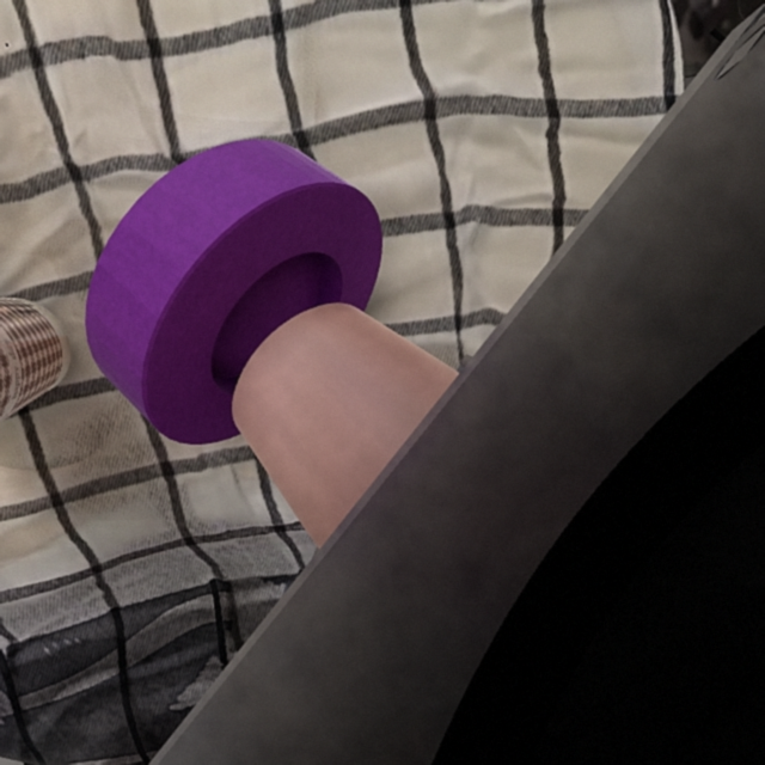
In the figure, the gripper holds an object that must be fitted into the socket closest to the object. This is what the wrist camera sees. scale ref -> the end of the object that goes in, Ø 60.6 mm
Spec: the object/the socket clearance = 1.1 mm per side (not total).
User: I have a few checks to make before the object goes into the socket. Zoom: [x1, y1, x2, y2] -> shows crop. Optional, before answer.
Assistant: [110, 200, 440, 530]
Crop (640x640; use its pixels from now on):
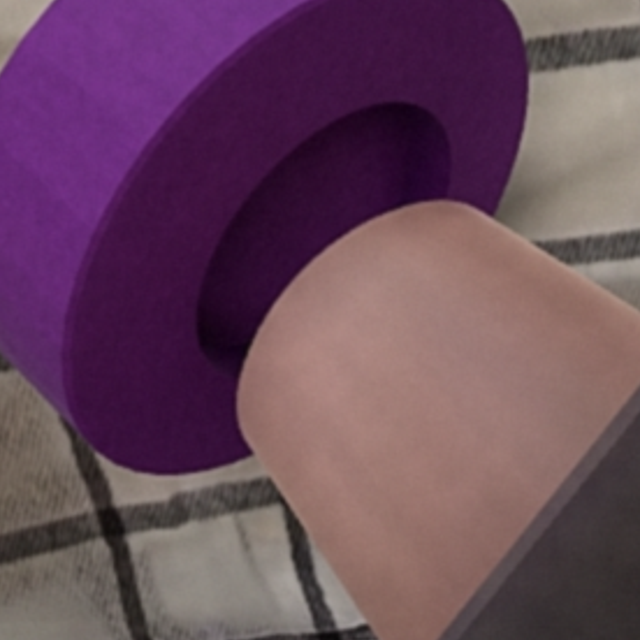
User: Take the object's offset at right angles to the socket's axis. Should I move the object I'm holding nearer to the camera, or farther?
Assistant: I should move it farther.
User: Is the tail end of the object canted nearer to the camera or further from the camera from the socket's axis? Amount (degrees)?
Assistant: nearer, 8°
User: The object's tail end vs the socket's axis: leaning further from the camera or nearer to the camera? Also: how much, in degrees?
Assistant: nearer, 8°
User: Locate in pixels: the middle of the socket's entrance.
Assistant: (335,248)
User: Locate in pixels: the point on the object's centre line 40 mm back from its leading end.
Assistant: (522,476)
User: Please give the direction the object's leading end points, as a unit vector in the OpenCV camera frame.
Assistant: [-0.68, -0.59, 0.44]
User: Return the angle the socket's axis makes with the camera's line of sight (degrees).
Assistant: 60°
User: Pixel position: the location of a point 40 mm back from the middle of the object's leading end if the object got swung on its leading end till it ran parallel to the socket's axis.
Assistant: (538,473)
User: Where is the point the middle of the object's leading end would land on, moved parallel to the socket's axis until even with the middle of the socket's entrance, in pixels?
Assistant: (305,275)
